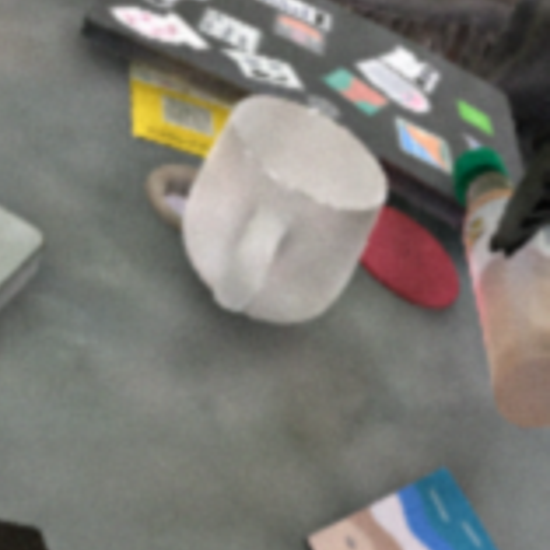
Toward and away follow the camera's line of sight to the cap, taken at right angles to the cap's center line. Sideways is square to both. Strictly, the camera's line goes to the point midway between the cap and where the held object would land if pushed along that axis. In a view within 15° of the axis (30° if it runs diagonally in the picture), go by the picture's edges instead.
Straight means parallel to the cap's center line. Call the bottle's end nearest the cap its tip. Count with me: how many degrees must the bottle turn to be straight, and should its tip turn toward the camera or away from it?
8 degrees, toward the camera.
